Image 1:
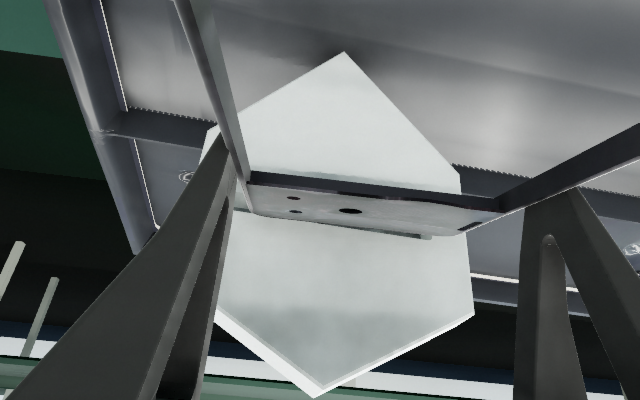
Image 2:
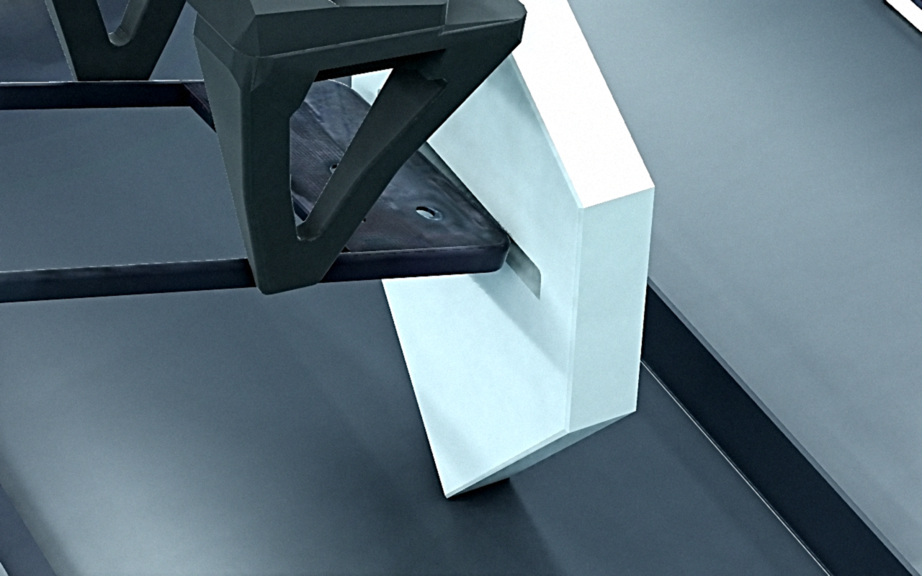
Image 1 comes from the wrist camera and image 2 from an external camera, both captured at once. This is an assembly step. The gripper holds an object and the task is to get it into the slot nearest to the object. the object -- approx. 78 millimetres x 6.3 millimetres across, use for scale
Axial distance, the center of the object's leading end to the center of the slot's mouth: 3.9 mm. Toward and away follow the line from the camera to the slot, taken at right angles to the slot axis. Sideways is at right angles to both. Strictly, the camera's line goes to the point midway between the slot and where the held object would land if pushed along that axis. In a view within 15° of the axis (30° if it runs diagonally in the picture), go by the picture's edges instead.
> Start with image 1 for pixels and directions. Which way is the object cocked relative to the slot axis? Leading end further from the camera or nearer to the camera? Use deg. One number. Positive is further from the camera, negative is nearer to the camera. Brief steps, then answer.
If it were straight, the object would be seen about 32° from end-on
It's seen about 14° from end-on
Its tail end leans 32 - 14 = 18° nearer to the camera, so its leading end points further from the camera
Answer: 18

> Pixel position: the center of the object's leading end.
(353, 219)

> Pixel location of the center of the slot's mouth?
(334, 216)

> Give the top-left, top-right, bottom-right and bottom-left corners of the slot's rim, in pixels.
(232, 191), (431, 222), (432, 241), (228, 209)

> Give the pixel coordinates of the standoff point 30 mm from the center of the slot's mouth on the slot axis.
(353, 173)

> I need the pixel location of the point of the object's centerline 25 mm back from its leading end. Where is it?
(364, 205)

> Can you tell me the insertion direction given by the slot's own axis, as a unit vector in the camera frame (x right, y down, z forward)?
[-0.19, 0.51, 0.84]

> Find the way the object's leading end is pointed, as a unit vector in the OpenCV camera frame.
[-0.08, 0.23, 0.97]

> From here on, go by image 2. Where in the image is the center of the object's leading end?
(427, 170)

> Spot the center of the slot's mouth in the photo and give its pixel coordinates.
(456, 189)

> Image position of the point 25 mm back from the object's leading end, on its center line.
(339, 173)

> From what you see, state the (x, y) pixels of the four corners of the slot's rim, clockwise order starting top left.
(377, 85), (541, 271), (539, 300), (377, 113)

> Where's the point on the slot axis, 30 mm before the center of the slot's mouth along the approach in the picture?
(339, 223)

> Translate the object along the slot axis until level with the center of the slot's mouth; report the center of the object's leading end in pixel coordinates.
(442, 165)

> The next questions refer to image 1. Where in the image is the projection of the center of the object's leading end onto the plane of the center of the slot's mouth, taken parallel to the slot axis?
(351, 224)
